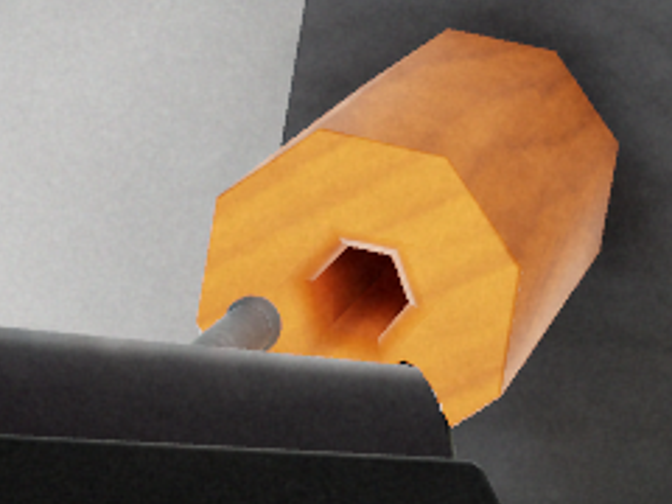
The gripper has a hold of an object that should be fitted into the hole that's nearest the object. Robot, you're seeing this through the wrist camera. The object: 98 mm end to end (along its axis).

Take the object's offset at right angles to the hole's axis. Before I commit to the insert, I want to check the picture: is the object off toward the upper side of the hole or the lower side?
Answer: It's off toward the upper side in the picture.
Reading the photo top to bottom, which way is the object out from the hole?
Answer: Toward the top
